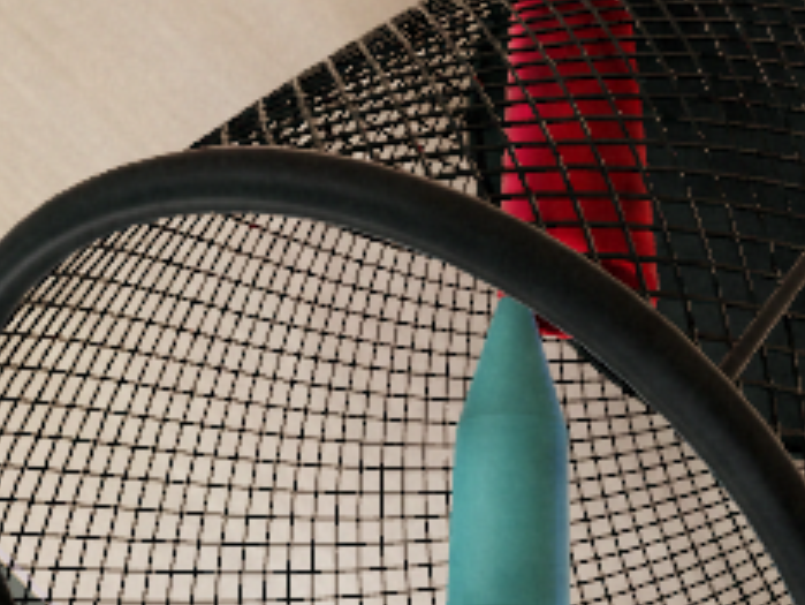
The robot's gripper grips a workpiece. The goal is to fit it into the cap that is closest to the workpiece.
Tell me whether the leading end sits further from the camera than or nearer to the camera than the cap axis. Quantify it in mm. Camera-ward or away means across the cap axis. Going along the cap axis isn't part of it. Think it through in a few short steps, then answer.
Leading end at [514, 298], cap at [578, 298]
Gap along the axis ≈ 3.5 mm
Pushed straight in, it lands at [514, 271]
Its miss has a component of 26.8 px nearer to the camera
Scale that way ≈ 5.58 px/mm
Offset = 26.8 / 5.58 = 4.8 mm
Answer: nearer, 4.8 mm
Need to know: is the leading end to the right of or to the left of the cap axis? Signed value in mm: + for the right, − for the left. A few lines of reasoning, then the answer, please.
Leading end at [514, 298], cap at [578, 298]
Gap along the axis ≈ 3.5 mm
Pushed straight in, it lands at [514, 271]
Its miss has a component of 63.9 px to the left
Scale that way ≈ 9.89 px/mm
Offset = 63.9 / 9.89 = 6.5 mm
Answer: -6.5
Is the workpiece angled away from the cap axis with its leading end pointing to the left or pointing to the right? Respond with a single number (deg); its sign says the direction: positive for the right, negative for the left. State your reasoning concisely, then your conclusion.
Leading end at [514, 298]
20 mm back along its center line: [510, 480]
If it were straight, that would be at [513, 464]
The difference has a component of 3.6 px to the left
At about 10.49 px/mm, that's 3.6 / 10.49 = 0.3 mm
Its back end leans asin(0.3 / 20) = 1° that way, so its leading end points to the right
Answer: 1
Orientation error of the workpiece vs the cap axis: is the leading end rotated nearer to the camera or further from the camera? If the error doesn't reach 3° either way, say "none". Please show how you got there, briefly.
Leading end at [514, 298]
20 mm back along its center line: [510, 480]
If it were straight, that would be at [513, 464]
The difference has a component of 18.5 px further from the camera
At about 5.07 px/mm, that's 18.5 / 5.07 = 3.6 mm
Its back end leans asin(3.6 / 20) = 10° that way, so its leading end points nearer to the camera
Answer: nearer
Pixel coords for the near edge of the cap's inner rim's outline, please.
[578, 258]
